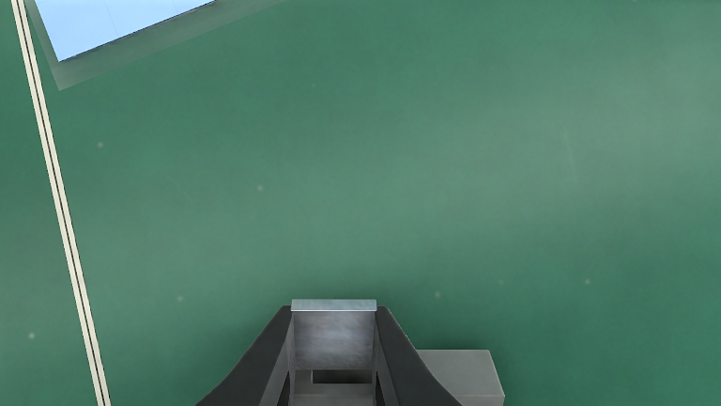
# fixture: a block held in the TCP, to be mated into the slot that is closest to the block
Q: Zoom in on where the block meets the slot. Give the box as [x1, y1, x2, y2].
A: [230, 186, 450, 406]
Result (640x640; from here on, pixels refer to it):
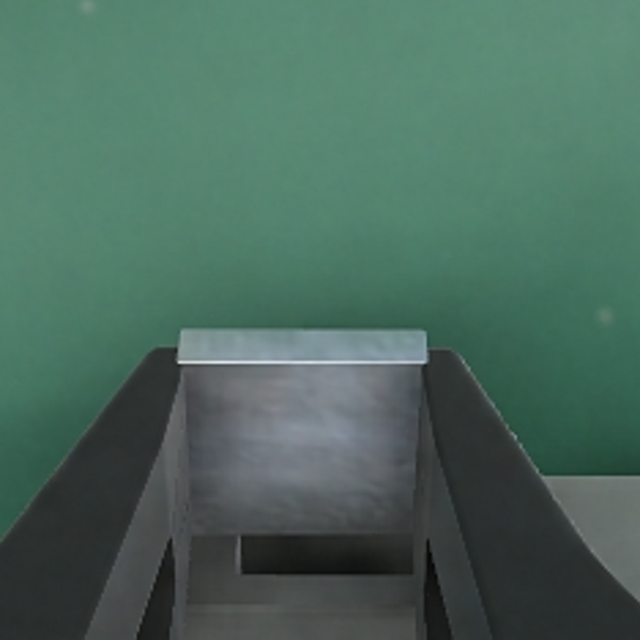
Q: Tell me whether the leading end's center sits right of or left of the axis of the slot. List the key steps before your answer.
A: Leading end at (303, 516), slot at (362, 548)
Gap along the axis ≈ 1.2 mm
Pushed straight in, it lands at (303, 526)
Its miss has a component of 58.7 px left
Scale that way ≈ 11.55 px/mm
Offset = 58.7 / 11.55 = 5.1 mm
=> Left
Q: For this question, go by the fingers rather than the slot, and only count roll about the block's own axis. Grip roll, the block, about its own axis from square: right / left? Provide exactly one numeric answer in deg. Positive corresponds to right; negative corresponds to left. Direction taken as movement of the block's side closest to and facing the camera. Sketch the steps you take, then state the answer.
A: Across its leading end, its midline runs from (189, 517) to (417, 516)
Square in the fingers, that would run from (189, 517) to (417, 516)
So it's rolled about 0°
=> 0
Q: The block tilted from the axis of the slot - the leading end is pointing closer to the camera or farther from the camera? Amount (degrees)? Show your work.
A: Leading end at (303, 516)
10 mm back along its center line: (303, 434)
If it were straight, that would be at (302, 431)
The difference has a component of 3.0 px closer to the camera
At about 8.74 px/mm, that's 3.0 / 8.74 = 0.3 mm
Its tail end leans asin(0.3 / 10) = 2° that way, so its leading end points farther from the camera
=> Farther, 2 deg
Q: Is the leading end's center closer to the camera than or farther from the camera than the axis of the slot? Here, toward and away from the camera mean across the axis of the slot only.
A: Farther
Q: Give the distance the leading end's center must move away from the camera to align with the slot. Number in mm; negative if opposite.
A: -2.4
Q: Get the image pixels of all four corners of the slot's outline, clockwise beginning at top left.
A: (239, 522), (484, 522), (490, 575), (233, 575)
